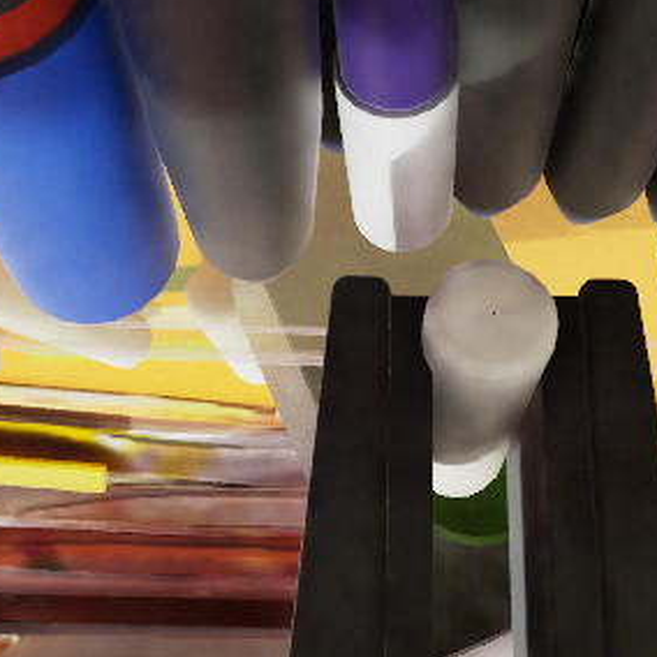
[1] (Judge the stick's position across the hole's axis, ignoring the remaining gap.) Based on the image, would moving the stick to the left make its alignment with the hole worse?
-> Yes
